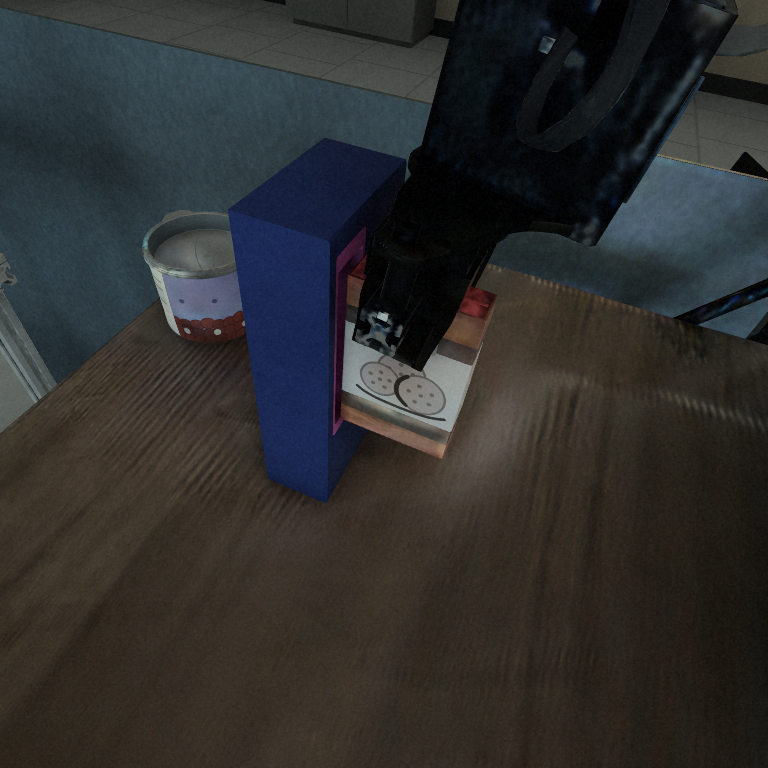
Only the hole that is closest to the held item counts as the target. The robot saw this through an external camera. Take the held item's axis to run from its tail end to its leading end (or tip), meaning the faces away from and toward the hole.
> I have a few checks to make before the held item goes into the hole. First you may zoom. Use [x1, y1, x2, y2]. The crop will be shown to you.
[200, 110, 570, 480]
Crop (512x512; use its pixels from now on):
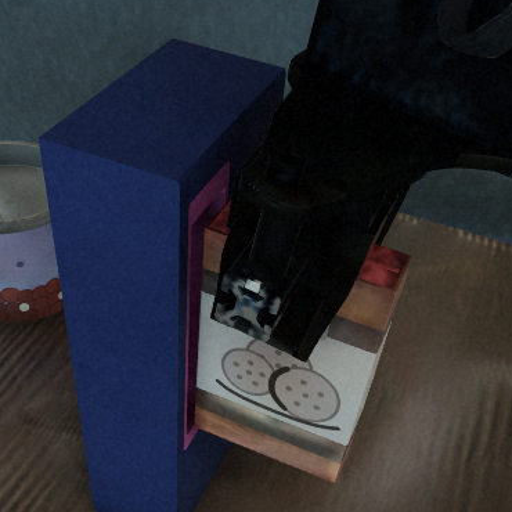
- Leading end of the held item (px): [209, 325]
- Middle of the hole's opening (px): [203, 325]
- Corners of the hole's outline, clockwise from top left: [226, 184], [212, 395], [186, 437], [191, 225]
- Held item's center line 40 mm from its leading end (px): [345, 376]
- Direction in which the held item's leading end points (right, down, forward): [-0.92, -0.35, 0.20]
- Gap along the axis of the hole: 2.3 mm
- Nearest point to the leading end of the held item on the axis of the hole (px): [211, 328]
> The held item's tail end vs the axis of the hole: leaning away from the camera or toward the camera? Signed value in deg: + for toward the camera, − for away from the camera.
0
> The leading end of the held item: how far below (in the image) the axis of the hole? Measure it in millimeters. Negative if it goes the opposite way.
-0.5
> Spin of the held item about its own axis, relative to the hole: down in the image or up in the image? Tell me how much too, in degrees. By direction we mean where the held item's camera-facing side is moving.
0°
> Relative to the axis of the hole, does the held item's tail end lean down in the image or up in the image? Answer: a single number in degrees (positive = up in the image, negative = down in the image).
-1
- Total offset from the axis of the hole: 2.3 mm
